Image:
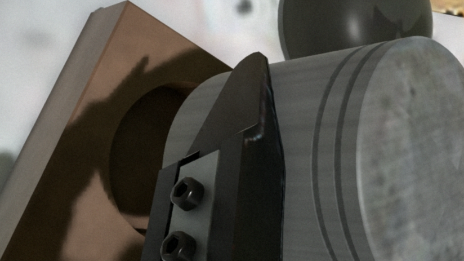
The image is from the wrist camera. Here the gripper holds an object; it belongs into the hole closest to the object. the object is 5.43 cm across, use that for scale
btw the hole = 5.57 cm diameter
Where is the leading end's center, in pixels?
(246,174)

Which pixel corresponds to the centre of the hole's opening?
(185,162)

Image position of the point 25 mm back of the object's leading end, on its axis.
(322,172)

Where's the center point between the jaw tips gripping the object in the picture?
(320,117)

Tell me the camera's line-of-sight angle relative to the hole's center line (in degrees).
30.6

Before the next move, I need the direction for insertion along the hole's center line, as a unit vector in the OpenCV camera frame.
[-0.61, 0.02, 0.80]

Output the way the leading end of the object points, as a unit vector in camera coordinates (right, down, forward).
[-0.72, 0.10, 0.69]

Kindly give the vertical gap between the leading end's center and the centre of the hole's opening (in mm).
51.9

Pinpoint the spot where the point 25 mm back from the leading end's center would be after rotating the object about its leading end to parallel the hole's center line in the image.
(311,183)

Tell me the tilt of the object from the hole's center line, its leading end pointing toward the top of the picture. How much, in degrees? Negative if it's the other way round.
-6.0

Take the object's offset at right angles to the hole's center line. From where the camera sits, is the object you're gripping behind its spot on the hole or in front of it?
In front

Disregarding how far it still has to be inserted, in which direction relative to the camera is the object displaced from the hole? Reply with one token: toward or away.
toward

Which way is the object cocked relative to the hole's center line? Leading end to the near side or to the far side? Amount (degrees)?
7.9° to the near side

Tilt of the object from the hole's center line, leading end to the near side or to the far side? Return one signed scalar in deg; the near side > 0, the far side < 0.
7.9
